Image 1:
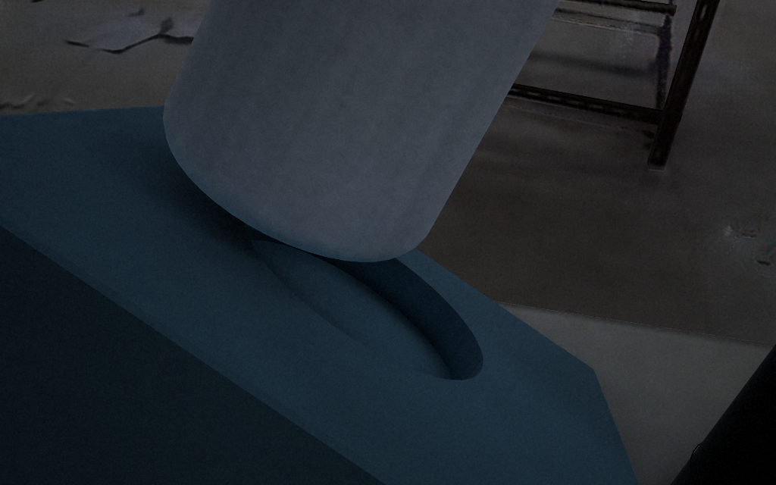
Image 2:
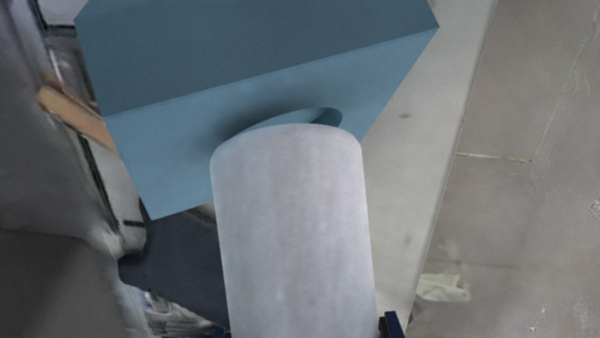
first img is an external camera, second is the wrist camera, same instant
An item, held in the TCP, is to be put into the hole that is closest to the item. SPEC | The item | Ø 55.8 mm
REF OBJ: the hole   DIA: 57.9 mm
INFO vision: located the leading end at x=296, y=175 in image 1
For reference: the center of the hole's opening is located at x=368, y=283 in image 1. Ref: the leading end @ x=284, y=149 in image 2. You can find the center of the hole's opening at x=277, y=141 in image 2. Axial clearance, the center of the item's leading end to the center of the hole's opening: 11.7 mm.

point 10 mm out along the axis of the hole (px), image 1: x=394, y=245
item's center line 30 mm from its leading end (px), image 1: x=365, y=42
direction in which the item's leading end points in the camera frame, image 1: [-0.47, 0.74, 0.48]
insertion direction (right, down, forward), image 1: [-0.55, 0.80, 0.25]
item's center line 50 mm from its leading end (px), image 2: x=300, y=285
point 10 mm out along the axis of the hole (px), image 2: x=285, y=162
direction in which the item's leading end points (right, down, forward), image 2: [-0.11, -0.94, 0.32]
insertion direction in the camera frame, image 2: [-0.34, -0.91, 0.24]
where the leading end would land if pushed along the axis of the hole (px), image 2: x=274, y=121
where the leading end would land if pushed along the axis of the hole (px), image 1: x=267, y=222

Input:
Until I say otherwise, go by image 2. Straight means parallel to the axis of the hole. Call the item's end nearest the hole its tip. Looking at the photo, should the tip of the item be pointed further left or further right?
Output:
It should be pointed further left.

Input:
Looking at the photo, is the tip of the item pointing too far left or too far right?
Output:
It's pointing too far right.

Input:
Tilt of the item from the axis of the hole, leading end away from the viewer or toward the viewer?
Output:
away

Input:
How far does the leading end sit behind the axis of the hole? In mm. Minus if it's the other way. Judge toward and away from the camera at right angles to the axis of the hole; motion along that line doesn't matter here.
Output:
-24.3

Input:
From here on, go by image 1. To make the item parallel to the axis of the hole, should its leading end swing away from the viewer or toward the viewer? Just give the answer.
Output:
toward

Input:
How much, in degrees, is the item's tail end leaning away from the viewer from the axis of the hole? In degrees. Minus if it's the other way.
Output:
-14
